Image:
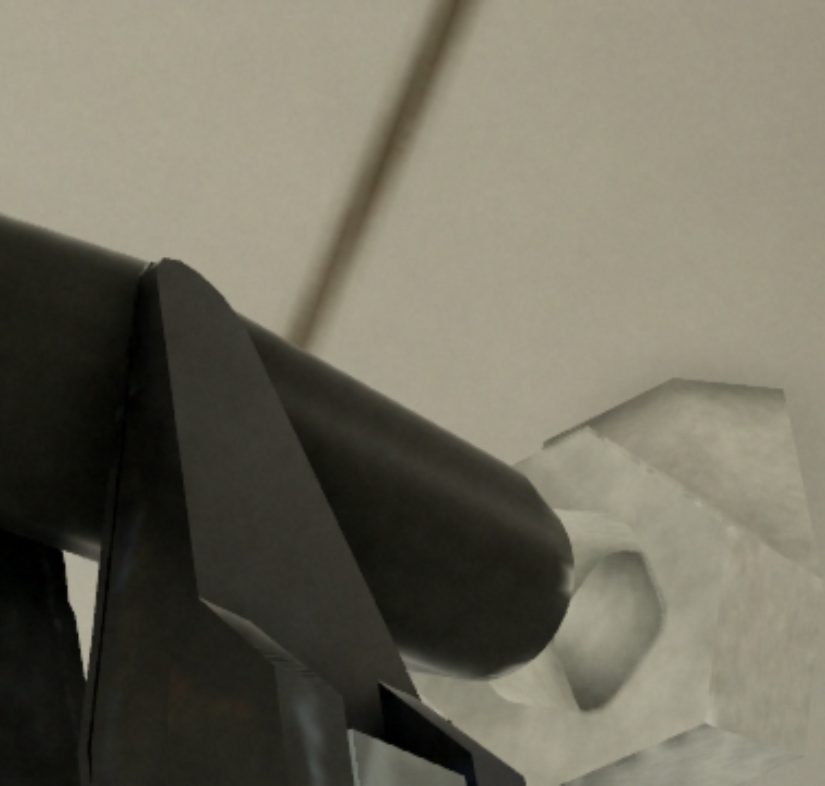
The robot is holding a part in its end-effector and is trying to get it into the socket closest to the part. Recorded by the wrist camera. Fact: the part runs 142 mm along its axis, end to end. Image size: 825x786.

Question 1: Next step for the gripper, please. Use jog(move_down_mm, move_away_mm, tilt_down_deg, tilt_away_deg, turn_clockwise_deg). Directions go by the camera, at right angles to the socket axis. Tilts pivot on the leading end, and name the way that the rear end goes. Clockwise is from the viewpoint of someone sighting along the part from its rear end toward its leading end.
jog(-0.4, 5.6, 2, -6, 0)
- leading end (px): (494, 586)
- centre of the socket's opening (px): (559, 607)
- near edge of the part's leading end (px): (575, 618)
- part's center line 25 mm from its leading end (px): (311, 503)
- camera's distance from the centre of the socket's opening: 16.5 cm
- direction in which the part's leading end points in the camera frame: [0.65, 0.32, 0.69]
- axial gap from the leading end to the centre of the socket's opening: 23.7 mm
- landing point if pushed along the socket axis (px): (609, 632)
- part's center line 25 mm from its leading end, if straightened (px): (335, 523)
